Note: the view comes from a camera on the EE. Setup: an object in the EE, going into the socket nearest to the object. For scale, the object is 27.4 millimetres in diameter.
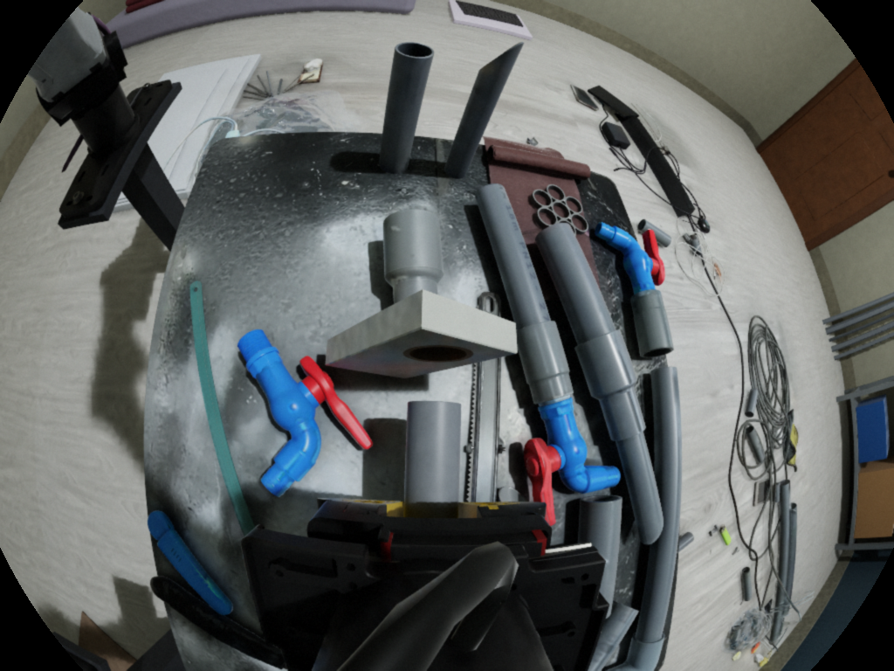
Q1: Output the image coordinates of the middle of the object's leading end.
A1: [434, 403]

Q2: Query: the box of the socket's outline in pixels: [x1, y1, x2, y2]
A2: [409, 347, 467, 360]

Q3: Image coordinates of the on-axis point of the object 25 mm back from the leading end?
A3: [432, 451]

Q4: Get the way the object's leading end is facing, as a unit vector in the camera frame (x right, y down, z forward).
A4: [0.03, -0.96, 0.28]

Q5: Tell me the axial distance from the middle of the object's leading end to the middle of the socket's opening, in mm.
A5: 22.5

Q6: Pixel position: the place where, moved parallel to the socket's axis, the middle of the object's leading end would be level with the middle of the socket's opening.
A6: [434, 360]

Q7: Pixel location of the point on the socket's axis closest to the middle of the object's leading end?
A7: [437, 400]

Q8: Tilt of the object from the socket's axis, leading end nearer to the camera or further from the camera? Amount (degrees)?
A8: 1 degree nearer

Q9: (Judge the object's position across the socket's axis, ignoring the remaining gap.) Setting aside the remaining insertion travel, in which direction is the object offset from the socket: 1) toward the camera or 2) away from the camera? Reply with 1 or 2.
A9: 2

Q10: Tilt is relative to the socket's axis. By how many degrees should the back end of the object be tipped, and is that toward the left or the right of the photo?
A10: 2°, toward the right.

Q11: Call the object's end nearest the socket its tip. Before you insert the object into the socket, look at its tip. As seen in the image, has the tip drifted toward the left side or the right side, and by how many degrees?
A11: The right side, 2 degrees
